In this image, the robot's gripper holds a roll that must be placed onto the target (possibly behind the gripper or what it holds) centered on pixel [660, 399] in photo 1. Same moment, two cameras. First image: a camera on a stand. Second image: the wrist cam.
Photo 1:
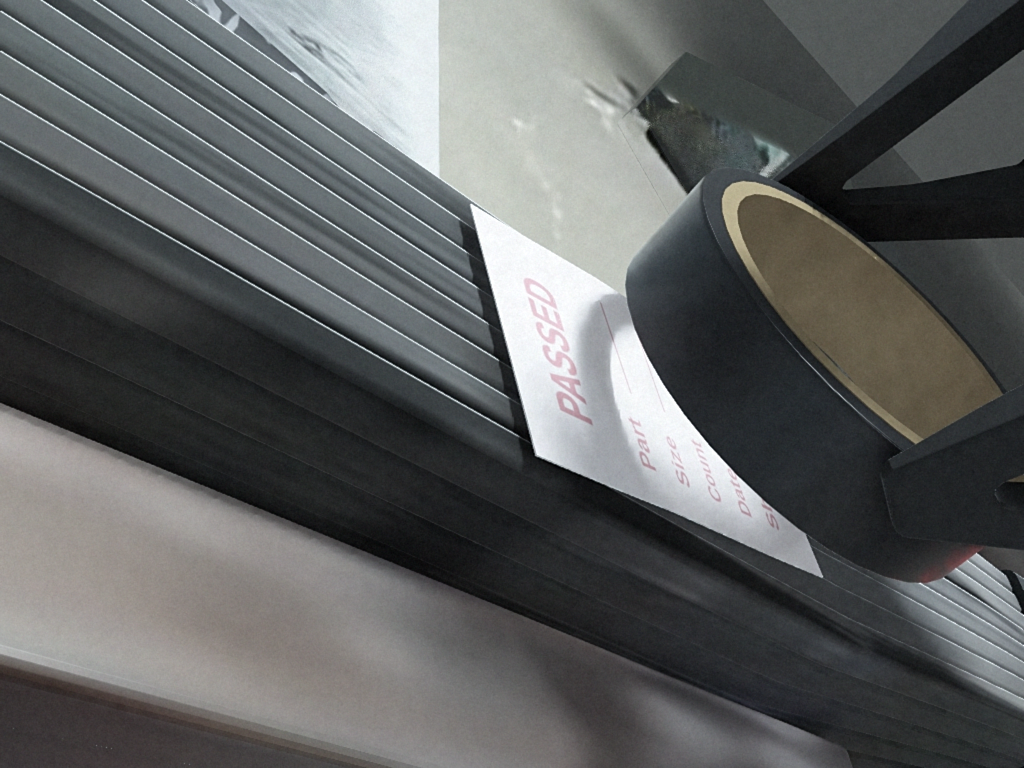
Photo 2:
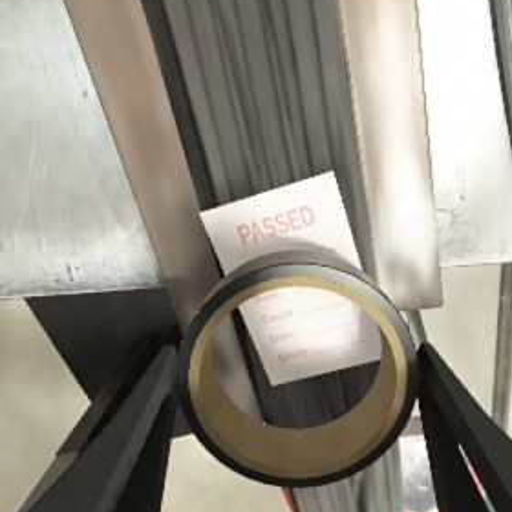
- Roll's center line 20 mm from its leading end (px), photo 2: (298, 378)
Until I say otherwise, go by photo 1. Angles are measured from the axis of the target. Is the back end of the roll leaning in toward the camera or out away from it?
toward
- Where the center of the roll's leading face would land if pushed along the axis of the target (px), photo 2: (298, 326)
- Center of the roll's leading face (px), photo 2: (296, 352)
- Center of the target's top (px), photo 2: (299, 290)
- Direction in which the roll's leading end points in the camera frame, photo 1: [-0.57, 0.65, 0.51]
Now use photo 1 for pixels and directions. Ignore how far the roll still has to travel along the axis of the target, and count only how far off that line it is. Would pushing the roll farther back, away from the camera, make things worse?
Yes
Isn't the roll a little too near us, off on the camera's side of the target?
No
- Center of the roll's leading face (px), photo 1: (794, 401)
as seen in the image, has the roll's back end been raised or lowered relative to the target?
it's been raised.
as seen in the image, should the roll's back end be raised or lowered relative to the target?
it should be lowered.
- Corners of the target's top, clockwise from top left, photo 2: (198, 212), (334, 170), (388, 359), (271, 387)
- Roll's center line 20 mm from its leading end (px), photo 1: (869, 332)
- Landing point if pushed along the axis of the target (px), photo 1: (717, 449)
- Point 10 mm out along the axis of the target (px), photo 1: (700, 372)
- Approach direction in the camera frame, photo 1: [-0.71, 0.52, 0.47]
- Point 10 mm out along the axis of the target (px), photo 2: (298, 302)
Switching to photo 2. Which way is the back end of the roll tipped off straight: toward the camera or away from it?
The back end is tipped toward the camera.
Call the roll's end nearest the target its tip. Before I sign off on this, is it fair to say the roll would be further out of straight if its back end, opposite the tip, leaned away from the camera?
No
